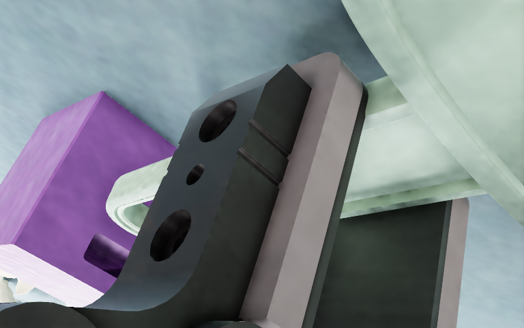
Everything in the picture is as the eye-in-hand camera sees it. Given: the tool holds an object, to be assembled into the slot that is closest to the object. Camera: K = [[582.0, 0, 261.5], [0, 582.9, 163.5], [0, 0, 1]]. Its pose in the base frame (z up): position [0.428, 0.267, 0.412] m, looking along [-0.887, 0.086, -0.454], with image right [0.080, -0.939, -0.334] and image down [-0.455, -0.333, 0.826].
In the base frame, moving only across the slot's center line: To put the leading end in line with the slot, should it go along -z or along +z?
+z
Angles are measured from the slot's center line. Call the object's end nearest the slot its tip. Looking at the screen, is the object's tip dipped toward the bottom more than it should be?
Yes
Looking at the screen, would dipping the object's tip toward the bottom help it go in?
No
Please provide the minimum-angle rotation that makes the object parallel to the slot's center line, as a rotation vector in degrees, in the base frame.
[-4, -5, 1]
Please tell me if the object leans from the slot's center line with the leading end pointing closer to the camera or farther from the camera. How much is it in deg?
closer, 4°
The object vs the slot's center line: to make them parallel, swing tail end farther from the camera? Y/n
no
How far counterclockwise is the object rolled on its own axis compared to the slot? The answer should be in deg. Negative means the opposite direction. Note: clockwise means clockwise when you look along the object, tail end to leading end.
1
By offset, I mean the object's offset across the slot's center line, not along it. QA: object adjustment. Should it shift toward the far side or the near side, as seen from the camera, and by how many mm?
Far side, 7.4 mm
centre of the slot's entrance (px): (124, 264)
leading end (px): (129, 217)
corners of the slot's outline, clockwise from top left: (96, 230), (162, 270), (150, 297), (81, 258)
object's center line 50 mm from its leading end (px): (297, 173)
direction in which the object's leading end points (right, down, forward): [-0.71, 0.21, 0.67]
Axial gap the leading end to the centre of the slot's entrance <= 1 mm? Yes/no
no
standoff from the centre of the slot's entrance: 16.3 mm
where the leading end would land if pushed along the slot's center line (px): (95, 221)
